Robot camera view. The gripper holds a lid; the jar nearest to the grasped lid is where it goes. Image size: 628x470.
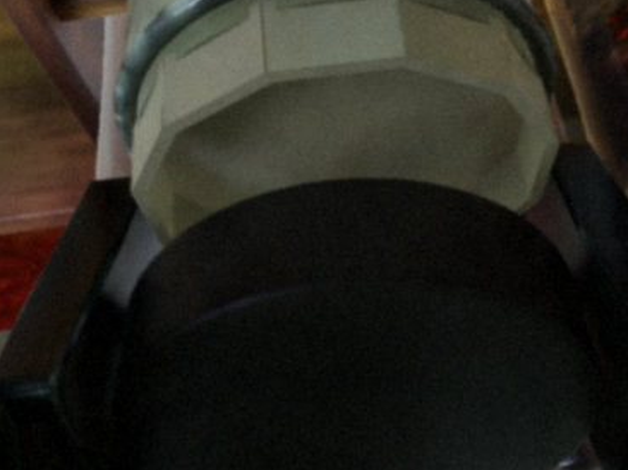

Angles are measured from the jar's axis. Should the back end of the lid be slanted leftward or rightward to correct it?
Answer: It should be slanted rightward.
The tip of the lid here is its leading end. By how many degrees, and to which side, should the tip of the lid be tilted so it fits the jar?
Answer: 2° to the left
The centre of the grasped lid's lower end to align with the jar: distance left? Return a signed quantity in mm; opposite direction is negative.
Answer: -1.4
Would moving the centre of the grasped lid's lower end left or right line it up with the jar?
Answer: right
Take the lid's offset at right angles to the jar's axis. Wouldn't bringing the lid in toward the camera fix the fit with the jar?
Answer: Yes
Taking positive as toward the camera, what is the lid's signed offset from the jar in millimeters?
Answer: -12.8 mm
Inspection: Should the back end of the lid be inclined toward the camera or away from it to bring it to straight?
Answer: The back end should be inclined 15° away from the camera.
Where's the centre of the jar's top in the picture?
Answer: (348,196)
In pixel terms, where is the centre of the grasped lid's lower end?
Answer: (353,338)
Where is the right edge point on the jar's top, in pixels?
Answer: (555,172)
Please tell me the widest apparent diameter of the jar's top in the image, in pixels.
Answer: 421 px
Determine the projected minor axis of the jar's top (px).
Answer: 218 px
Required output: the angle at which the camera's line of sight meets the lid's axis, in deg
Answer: 55°
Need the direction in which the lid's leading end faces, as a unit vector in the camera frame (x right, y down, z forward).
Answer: [-0.06, -0.71, 0.70]
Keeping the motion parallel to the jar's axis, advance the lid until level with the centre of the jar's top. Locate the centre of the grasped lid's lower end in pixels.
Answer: (343,251)
